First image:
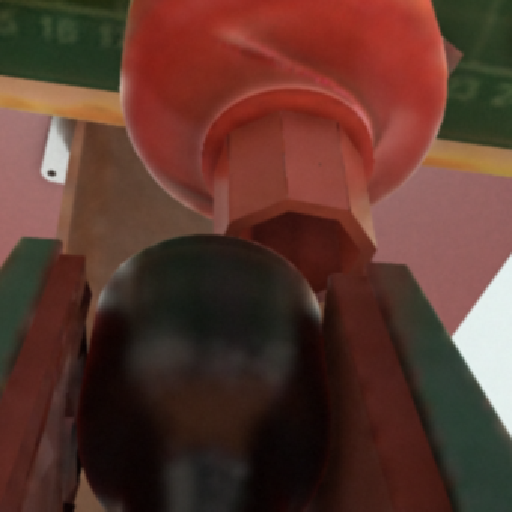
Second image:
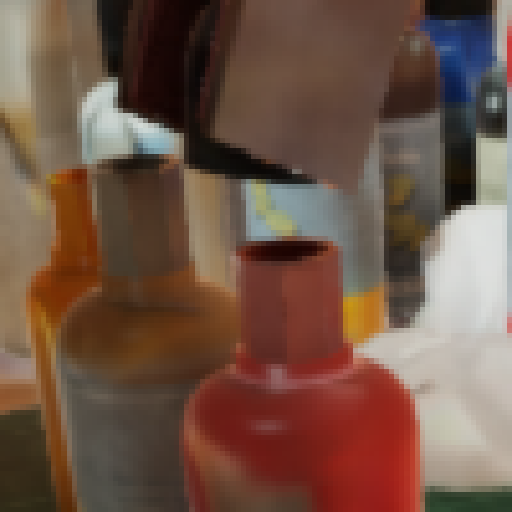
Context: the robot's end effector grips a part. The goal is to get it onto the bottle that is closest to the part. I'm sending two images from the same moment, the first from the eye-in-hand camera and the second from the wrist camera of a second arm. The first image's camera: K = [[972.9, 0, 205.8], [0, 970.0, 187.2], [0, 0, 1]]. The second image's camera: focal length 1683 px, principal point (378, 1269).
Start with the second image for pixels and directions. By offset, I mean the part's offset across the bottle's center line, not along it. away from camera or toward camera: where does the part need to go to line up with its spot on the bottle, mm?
toward camera, 6.8 mm

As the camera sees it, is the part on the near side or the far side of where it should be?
the far side

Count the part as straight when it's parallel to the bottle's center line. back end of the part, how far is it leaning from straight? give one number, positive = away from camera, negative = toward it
+7°

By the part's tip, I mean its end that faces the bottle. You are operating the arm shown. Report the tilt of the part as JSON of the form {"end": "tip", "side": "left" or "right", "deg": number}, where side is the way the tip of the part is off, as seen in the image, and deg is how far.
{"end": "tip", "side": "left", "deg": 10}

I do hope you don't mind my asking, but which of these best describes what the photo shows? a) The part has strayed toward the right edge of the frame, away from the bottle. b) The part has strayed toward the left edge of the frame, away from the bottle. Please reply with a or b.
b

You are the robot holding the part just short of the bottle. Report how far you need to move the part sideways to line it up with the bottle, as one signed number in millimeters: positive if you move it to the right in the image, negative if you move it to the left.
+3.9 mm
